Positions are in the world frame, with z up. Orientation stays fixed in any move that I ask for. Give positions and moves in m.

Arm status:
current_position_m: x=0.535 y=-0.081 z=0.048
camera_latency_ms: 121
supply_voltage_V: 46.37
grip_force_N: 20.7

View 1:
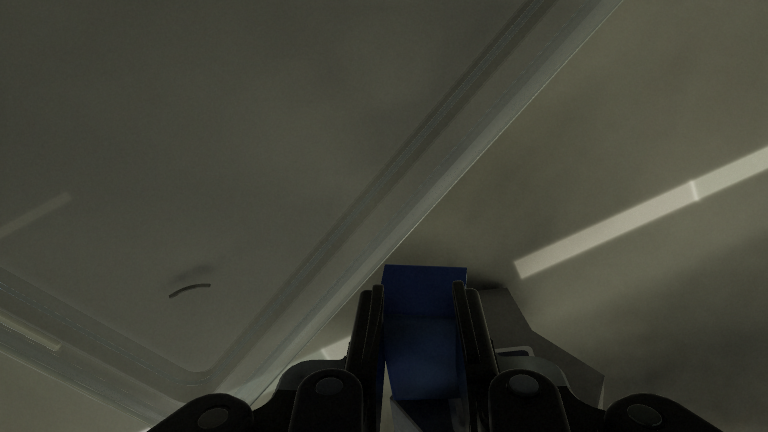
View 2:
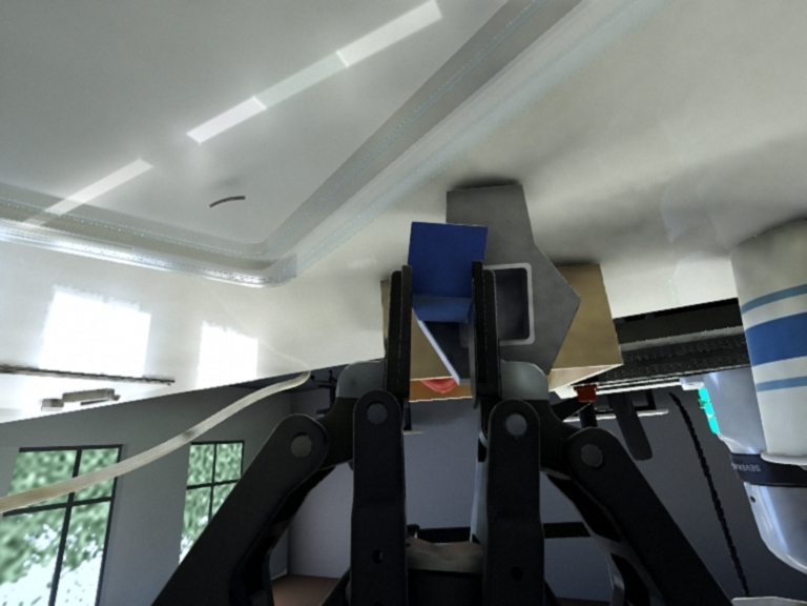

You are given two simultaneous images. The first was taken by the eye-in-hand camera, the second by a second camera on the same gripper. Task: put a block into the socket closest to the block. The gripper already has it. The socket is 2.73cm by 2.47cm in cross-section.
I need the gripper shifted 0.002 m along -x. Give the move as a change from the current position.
x=-0.002 y=0.000 z=0.000
